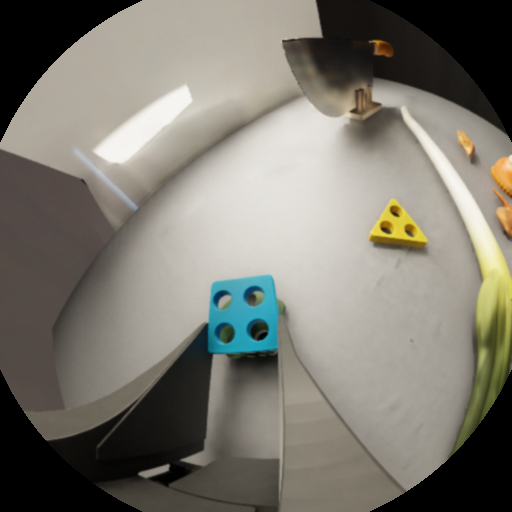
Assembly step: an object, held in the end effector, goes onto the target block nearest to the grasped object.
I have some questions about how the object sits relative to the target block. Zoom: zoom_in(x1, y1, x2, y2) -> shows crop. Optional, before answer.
zoom_in(160, 270, 320, 430)
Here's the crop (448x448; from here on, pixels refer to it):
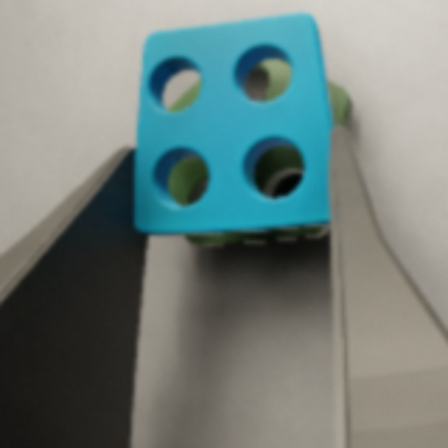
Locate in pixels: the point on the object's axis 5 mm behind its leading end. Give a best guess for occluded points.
(231, 125)
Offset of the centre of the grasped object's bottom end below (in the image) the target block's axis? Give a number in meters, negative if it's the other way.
-0.002
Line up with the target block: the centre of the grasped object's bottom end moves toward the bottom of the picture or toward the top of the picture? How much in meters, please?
Down, 0.002 m
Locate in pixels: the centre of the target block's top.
(246, 146)
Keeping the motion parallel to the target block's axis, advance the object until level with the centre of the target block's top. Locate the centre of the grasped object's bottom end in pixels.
(253, 139)
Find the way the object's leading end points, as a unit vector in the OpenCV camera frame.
[0.21, 0.48, 0.85]
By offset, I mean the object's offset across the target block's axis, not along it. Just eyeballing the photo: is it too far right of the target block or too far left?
It's too far right.
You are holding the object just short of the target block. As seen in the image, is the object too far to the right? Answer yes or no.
Yes
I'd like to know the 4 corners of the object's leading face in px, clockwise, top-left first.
(147, 47), (323, 21), (348, 222), (148, 236)
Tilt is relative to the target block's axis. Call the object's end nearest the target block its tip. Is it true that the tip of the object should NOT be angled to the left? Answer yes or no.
yes
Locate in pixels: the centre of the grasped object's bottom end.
(237, 129)
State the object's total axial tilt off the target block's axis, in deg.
4°
